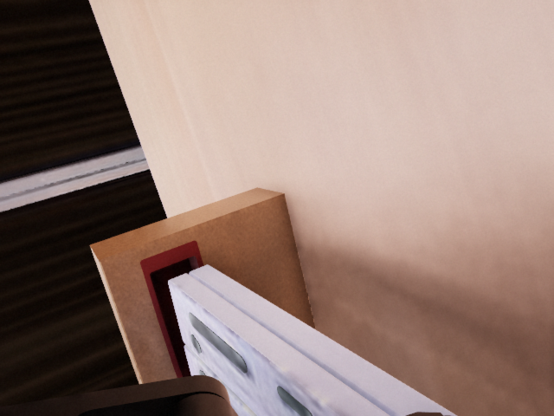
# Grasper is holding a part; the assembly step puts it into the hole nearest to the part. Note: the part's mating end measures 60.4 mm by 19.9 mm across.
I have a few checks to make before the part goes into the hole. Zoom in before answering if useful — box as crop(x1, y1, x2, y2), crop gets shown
crop(100, 146, 370, 416)
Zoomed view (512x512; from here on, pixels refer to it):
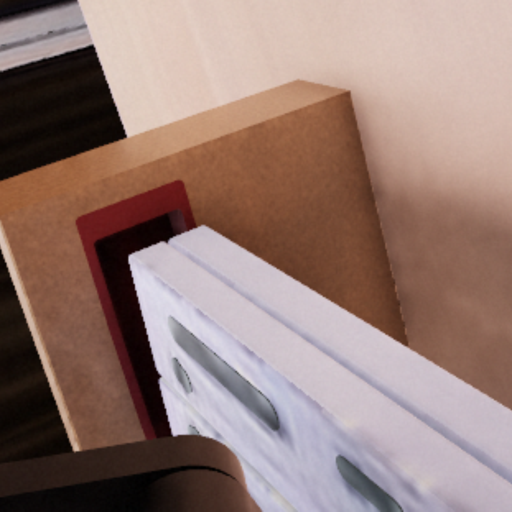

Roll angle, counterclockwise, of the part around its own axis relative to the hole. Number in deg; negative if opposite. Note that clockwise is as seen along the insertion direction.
-2

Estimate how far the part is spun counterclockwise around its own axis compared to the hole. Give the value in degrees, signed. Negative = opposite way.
-2

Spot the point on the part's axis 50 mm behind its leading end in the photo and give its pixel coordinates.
(305, 451)

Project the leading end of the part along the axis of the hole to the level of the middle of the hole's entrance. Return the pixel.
(185, 343)

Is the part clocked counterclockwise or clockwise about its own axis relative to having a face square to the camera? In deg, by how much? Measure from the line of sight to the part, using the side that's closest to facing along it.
clockwise, 29°

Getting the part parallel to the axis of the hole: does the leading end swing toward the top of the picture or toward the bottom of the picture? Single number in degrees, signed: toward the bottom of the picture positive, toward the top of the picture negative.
3

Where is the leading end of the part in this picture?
(192, 351)

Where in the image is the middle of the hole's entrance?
(173, 341)

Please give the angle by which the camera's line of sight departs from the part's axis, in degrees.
35°

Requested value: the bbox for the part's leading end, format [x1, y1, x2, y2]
[125, 222, 250, 475]

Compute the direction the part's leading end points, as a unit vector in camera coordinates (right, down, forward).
[-0.56, -0.17, 0.81]

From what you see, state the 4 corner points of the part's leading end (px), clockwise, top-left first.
(125, 253), (203, 222), (250, 436), (181, 475)

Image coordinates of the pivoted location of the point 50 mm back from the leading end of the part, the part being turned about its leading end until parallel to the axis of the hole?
(279, 447)

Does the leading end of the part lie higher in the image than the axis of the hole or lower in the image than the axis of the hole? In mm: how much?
lower, 1 mm

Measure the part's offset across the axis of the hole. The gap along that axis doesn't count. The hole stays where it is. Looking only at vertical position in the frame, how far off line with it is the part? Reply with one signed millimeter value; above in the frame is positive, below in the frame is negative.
-1 mm

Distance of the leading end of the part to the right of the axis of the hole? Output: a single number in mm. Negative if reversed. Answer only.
3

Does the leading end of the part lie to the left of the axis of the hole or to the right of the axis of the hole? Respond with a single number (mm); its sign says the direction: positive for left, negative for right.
-3

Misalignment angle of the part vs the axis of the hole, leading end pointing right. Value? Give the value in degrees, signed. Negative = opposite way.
-7

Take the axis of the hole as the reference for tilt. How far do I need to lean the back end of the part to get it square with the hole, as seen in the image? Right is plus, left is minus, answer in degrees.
-7°

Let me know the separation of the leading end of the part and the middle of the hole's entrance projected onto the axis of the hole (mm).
5 mm

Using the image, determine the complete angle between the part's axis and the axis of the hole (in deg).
7°
